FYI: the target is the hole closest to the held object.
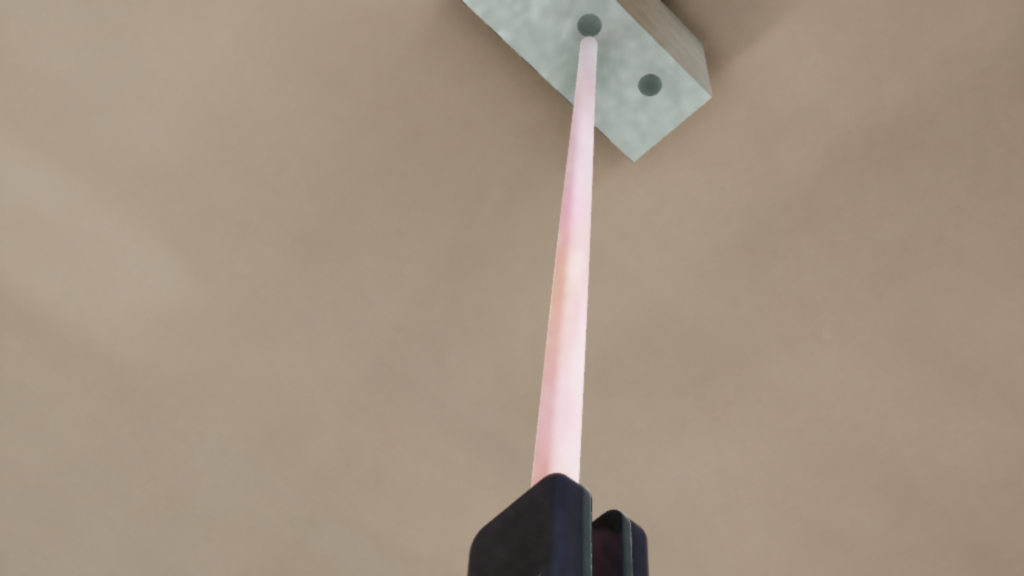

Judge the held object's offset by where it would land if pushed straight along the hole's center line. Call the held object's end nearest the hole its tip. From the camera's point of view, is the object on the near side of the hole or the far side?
The far side.
